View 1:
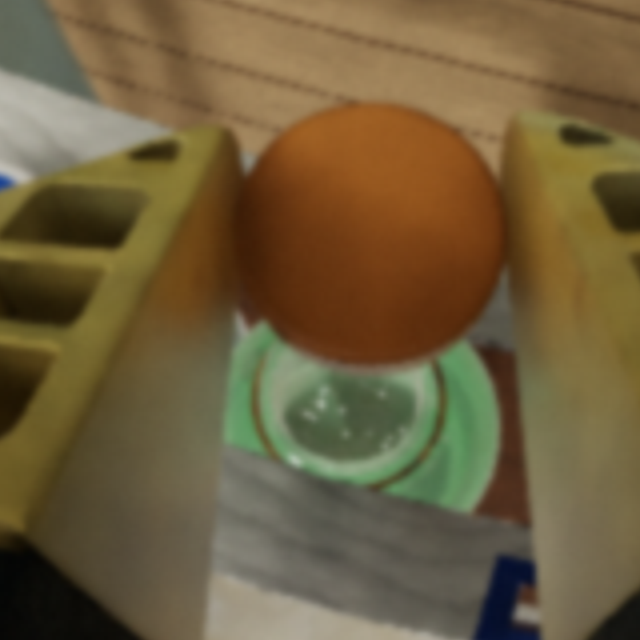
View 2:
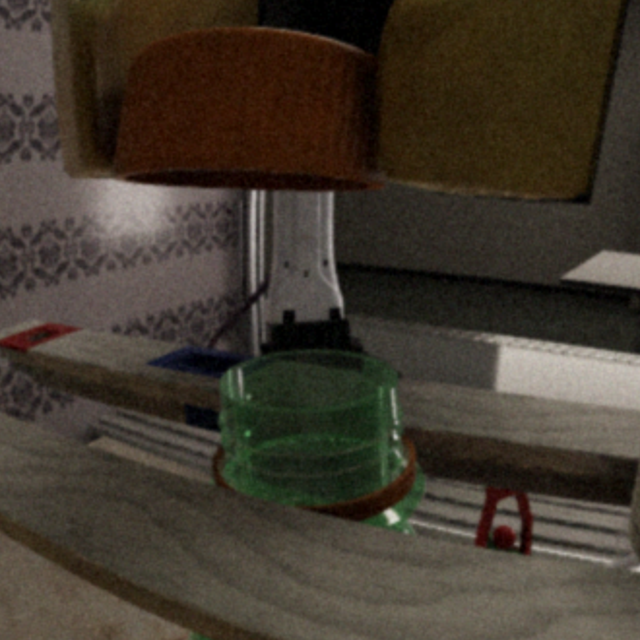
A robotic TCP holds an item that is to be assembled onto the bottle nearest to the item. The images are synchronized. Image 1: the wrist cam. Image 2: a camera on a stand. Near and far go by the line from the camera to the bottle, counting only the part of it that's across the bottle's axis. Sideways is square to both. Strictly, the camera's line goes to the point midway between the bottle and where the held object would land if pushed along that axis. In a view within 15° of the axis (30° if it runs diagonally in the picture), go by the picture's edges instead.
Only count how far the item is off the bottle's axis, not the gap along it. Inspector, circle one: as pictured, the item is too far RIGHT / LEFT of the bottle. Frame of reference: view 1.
Right
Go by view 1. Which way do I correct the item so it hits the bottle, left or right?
left
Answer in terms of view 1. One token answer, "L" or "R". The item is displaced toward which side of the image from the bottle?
R
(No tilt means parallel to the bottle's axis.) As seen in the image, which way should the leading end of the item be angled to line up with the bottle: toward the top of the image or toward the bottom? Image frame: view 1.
bottom
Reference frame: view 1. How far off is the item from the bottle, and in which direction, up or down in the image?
13.0 mm up
